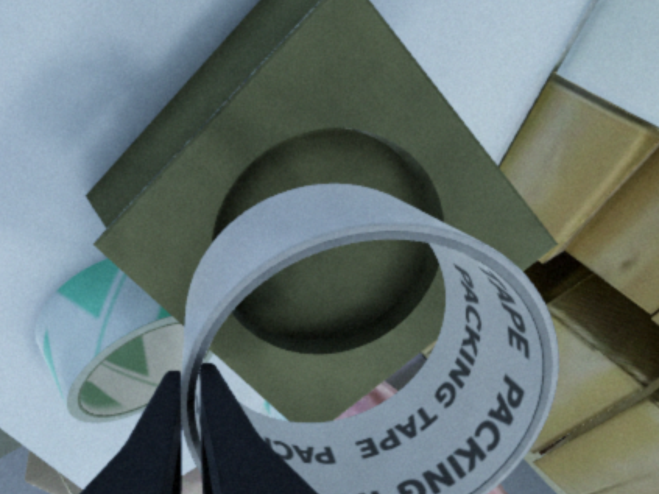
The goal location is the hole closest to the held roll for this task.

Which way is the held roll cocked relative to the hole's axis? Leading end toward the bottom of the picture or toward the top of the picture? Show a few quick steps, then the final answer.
Leading end at [319, 319]
30 mm back along its center line: [346, 369]
If it were straight, that would be at [346, 365]
The difference has a component of 3.8 px toward the bottom of the picture
At about 3.55 px/mm, that's 3.8 / 3.55 = 1.1 mm
Its back end leans asin(1.1 / 30) = 2° that way, so its leading end points toward the top of the picture
Answer: up

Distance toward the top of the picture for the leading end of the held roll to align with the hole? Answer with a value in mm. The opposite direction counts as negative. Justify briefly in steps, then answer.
Leading end at [319, 319], hole at [327, 250]
Gap along the axis ≈ 33.6 mm
Pushed straight in, it lands at [299, 285]
Its miss has a component of 34.7 px toward the bottom of the picture
Scale that way ≈ 2.62 px/mm
Offset = 34.7 / 2.62 = 13.2 mm
Answer: 13.2

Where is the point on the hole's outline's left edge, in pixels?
[211, 250]

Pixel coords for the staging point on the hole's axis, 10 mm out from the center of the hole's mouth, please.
[334, 257]
